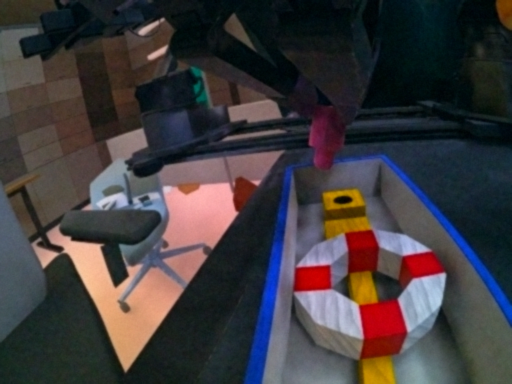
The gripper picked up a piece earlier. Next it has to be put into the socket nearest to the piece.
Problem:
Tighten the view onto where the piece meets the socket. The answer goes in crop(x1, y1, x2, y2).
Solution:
crop(250, 100, 380, 230)
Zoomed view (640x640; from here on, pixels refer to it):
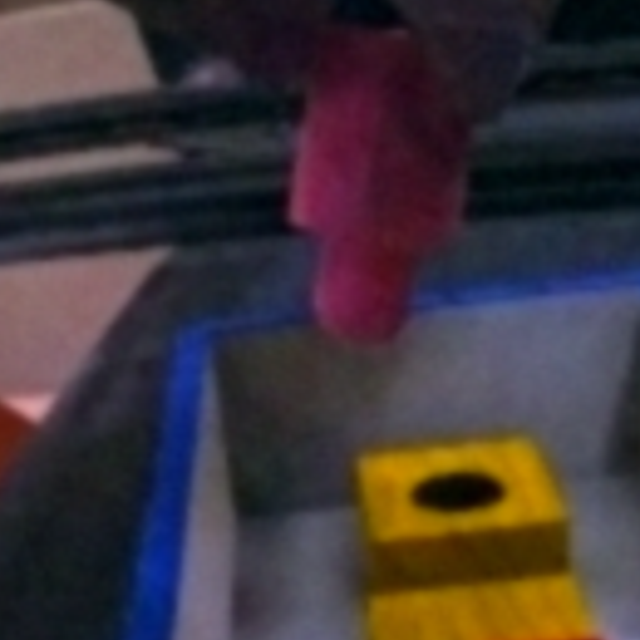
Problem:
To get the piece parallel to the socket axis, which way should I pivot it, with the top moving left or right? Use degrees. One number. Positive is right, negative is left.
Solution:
-15
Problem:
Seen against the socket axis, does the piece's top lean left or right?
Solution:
right
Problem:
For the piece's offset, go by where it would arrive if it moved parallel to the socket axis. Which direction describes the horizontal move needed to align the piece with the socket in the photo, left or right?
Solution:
Right
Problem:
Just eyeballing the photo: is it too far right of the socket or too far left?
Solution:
It's too far left.
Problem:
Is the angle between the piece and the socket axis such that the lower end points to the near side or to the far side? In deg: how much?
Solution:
near side, 8°
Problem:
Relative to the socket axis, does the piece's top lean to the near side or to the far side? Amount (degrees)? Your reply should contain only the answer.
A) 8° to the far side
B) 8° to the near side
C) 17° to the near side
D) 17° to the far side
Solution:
A
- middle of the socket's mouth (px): (457, 485)
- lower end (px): (356, 335)
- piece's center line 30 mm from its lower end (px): (397, 63)
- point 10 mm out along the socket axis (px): (452, 405)
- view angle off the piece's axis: 79°
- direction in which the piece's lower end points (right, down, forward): [-0.10, 0.94, 0.31]
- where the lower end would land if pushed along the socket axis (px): (371, 493)
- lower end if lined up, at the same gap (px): (446, 327)
